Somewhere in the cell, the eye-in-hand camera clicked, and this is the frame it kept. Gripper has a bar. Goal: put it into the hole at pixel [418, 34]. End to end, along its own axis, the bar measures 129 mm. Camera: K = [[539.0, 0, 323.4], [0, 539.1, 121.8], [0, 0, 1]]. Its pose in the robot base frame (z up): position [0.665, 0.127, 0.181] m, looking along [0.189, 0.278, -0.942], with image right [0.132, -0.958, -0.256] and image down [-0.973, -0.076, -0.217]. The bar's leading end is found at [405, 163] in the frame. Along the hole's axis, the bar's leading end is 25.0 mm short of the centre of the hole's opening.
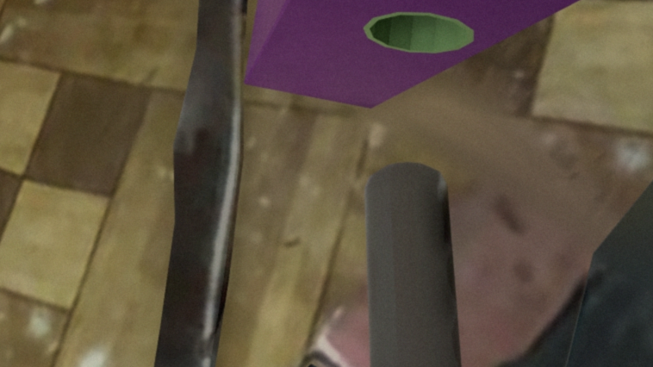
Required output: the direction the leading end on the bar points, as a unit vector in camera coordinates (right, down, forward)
[0.00, -0.96, 0.29]

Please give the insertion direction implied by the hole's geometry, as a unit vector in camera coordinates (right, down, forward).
[0.13, -0.97, 0.19]

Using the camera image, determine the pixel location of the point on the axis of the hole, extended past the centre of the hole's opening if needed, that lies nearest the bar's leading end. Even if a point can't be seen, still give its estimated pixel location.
[405, 149]

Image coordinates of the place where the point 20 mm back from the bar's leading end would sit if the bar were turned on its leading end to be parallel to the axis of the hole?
[396, 247]

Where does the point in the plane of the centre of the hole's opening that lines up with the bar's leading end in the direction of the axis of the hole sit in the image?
[415, 65]

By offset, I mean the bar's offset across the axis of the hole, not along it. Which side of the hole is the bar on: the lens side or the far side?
the far side

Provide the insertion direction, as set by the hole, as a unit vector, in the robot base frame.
[1.00, 0.00, 0.00]

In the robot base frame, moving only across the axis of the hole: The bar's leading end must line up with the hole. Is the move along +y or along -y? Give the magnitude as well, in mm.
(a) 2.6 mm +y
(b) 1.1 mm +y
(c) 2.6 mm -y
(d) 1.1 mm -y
c

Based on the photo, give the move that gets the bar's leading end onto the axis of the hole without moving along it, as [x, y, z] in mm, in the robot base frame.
[0.0, -2.6, 21.0]

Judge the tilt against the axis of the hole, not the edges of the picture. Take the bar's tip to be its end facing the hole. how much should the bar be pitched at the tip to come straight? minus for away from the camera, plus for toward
+5°

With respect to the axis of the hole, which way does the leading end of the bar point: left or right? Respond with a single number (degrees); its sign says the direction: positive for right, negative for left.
-8

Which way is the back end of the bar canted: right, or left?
It's canted right.
